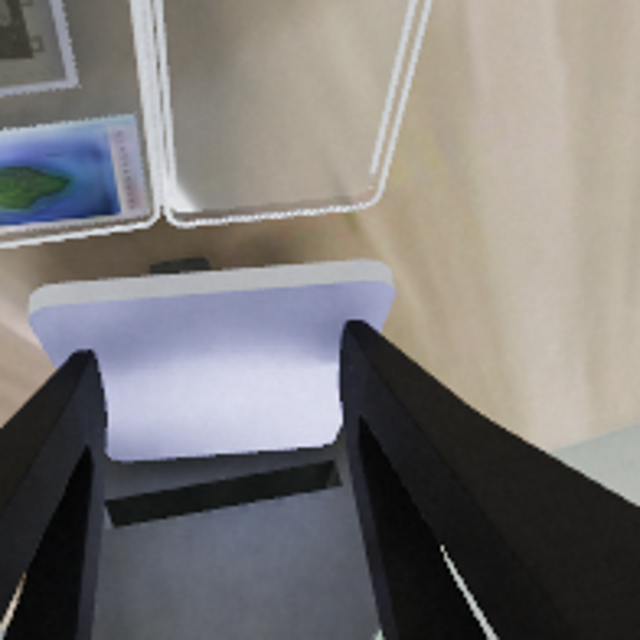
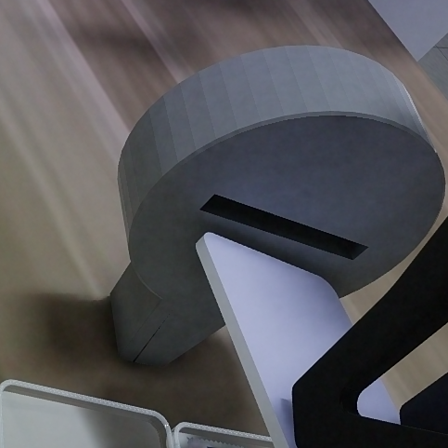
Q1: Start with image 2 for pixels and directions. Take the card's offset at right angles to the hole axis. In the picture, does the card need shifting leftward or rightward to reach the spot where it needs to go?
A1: It needs shifting rightward.
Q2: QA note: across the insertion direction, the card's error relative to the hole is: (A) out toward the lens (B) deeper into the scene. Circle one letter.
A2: B
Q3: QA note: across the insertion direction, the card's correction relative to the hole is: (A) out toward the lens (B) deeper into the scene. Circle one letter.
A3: A
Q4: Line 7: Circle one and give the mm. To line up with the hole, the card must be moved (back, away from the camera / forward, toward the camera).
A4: Forward, toward the camera, 5.2 mm
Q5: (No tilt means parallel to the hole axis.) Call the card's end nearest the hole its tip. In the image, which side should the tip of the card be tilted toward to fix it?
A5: Right
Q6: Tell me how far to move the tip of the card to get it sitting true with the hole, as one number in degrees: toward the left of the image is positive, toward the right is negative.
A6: -7°
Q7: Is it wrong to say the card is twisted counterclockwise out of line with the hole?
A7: Yes
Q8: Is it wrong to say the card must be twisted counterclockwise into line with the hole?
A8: No
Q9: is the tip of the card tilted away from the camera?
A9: yes
